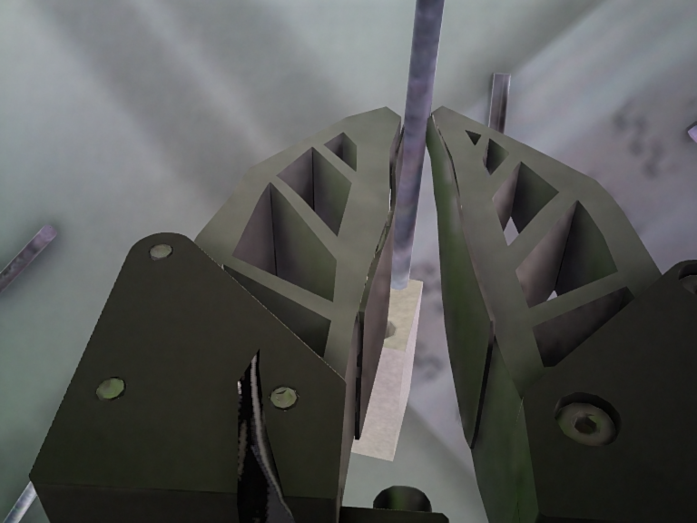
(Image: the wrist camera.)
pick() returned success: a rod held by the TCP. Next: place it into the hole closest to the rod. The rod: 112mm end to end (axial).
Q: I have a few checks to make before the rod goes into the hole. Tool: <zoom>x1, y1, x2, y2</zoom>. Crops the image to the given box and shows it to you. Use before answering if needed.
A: <zoom>280, 160, 500, 380</zoom>
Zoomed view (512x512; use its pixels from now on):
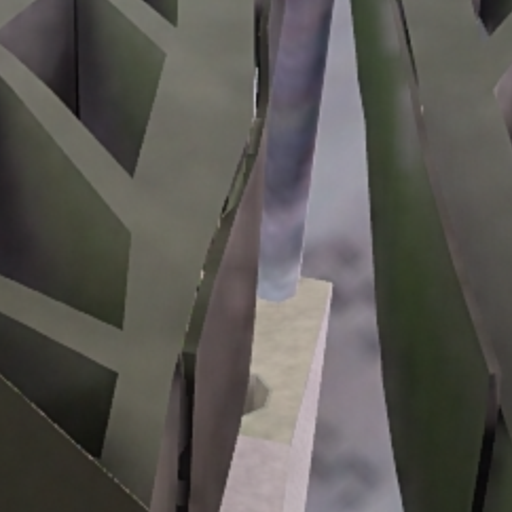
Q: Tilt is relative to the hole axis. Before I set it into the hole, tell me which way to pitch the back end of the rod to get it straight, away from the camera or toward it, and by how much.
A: Away from the camera by 4°
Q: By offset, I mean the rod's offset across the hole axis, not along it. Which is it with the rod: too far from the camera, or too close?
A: Too close to the camera, 2.7 mm.
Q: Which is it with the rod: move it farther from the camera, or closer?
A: Move it farther from the camera, 2.7 mm.
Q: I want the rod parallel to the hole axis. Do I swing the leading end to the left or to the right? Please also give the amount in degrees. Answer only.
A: 1 degree right
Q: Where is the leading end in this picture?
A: (274,284)
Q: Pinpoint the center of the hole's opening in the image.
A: (239,392)
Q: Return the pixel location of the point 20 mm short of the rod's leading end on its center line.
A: (292,127)
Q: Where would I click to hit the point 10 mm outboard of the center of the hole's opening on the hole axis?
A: (244,323)
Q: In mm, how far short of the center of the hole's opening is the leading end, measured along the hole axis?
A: 18.0 mm
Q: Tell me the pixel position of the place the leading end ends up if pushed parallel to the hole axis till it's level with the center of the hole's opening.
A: (262,413)
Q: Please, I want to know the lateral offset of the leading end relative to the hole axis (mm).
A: 3.7
